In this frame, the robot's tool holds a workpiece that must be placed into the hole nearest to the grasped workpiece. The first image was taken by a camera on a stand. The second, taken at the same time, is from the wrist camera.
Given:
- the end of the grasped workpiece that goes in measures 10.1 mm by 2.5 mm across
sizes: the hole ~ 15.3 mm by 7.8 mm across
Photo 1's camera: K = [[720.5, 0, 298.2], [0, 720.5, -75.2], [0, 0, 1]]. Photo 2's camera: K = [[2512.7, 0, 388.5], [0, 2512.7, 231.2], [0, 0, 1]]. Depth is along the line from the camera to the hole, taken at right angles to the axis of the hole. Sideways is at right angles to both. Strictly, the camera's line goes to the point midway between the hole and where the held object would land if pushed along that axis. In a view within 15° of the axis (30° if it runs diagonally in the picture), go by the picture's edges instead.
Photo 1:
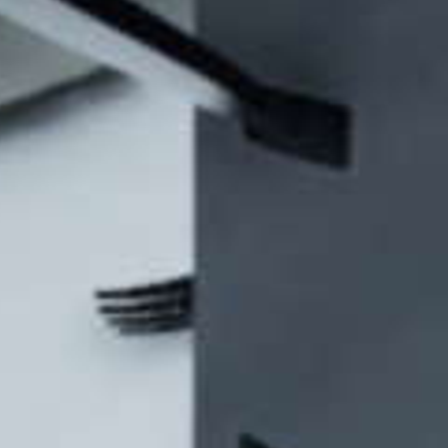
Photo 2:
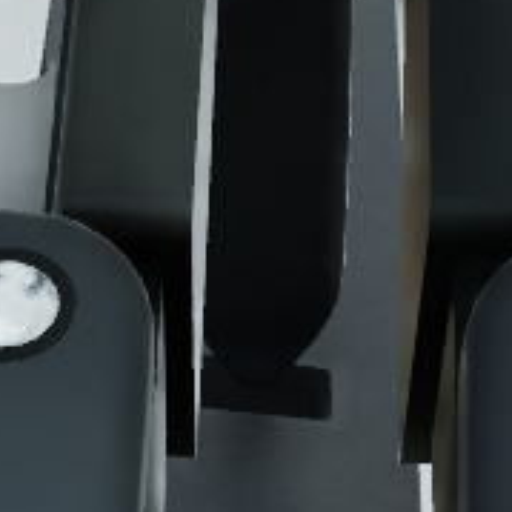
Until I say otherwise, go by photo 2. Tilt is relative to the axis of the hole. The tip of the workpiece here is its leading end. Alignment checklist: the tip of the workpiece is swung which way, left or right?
right

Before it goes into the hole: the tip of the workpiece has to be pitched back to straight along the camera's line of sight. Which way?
Toward the lens

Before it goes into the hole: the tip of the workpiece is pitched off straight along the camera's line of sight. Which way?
Away from the lens

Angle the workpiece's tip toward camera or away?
toward
